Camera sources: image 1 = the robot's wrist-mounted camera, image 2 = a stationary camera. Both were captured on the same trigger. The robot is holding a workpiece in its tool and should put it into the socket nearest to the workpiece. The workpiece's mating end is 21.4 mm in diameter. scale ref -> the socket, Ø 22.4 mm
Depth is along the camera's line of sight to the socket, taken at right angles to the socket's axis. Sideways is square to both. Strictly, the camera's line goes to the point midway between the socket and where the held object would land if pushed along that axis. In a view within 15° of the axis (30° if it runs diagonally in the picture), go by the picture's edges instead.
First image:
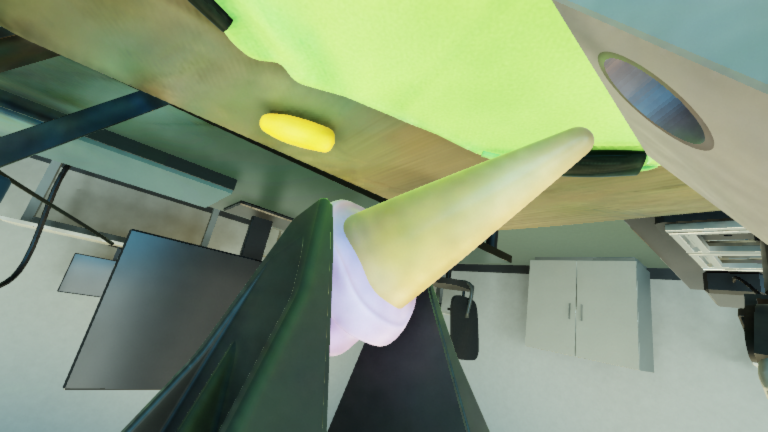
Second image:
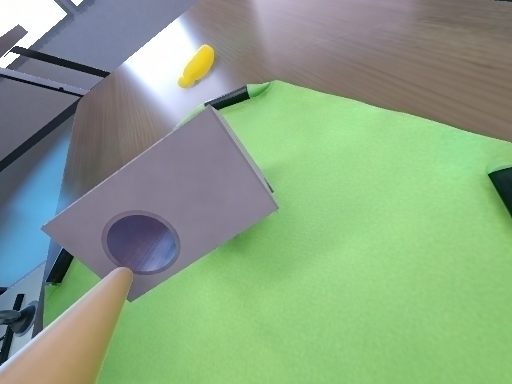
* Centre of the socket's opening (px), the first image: (650, 101)
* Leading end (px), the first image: (591, 133)
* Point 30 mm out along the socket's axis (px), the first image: (518, 205)
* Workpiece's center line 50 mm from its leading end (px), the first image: (397, 247)
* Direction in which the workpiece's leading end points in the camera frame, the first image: [0.77, -0.50, -0.40]
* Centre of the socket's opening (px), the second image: (141, 244)
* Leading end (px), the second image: (126, 269)
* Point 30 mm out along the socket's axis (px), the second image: (75, 327)
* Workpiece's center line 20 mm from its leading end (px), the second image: (72, 346)
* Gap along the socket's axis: 0.010 m
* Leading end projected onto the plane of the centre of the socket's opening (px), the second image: (141, 249)
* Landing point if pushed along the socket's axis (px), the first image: (641, 92)

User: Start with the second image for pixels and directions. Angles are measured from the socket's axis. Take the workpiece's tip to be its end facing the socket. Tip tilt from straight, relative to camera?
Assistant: 11.2° toward the camera.

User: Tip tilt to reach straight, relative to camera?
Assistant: 11.2° away from the camera.

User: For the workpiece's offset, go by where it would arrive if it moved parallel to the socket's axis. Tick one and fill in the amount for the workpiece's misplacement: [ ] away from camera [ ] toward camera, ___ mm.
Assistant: Away from camera, 2 mm

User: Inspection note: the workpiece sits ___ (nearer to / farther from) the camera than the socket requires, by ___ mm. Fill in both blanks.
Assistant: Farther from, 2 mm
